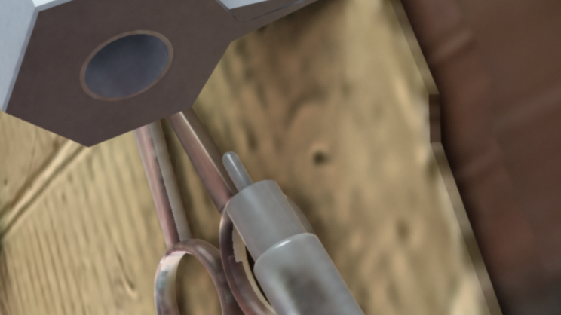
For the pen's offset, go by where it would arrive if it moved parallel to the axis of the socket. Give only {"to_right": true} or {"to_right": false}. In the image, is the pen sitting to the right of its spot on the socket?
{"to_right": true}

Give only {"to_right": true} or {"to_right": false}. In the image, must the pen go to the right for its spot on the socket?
{"to_right": false}

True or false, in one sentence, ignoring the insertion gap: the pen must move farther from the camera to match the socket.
False, it must not move farther from the camera.
